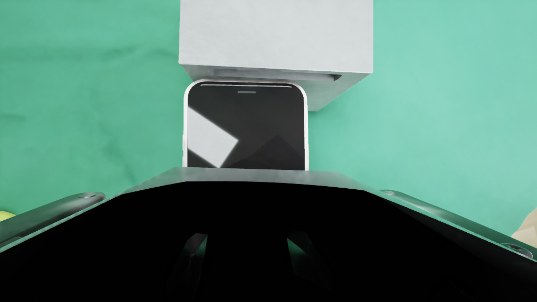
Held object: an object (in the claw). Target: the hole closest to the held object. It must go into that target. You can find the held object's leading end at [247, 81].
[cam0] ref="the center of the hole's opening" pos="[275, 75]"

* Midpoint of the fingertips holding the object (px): [247, 189]
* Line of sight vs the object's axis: 71 degrees
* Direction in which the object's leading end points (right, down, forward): [0.00, -1.00, 0.04]
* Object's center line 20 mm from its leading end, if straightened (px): [246, 113]
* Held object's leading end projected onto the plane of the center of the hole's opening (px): [247, 79]
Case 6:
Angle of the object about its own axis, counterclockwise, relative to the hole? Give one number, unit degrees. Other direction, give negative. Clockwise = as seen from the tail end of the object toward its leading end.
-1
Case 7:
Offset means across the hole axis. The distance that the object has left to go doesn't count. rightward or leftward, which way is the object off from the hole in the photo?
leftward
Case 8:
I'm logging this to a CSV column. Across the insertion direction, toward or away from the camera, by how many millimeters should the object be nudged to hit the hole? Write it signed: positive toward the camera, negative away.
10
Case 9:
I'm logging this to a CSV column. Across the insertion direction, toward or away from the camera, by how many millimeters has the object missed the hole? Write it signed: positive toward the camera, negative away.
-10
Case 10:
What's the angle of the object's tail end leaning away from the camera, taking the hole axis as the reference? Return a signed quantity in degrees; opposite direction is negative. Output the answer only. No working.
-1
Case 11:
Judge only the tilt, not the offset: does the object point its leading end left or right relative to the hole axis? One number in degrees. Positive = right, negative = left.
-1
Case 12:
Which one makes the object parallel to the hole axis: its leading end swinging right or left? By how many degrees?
1 degree right
